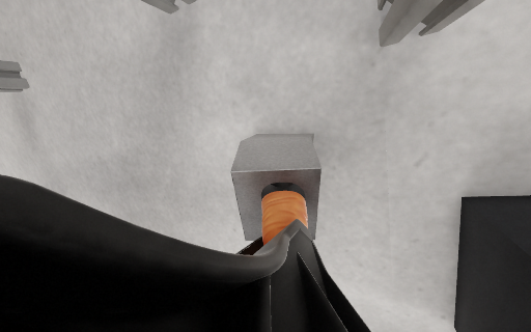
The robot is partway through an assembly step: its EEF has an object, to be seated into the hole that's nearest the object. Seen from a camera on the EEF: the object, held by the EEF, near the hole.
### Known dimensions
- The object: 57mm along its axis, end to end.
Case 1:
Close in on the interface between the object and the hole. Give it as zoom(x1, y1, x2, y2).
zoom(240, 150, 350, 260)
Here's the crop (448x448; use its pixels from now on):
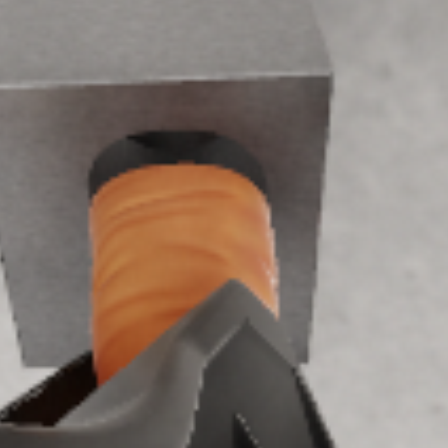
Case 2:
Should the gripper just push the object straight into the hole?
Yes. It's lined up and straight, so push it straight in.
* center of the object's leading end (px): (176, 223)
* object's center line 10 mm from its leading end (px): (180, 268)
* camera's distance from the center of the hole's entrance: 14.8 cm
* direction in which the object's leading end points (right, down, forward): [0.02, -0.57, 0.82]
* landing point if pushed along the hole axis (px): (175, 200)
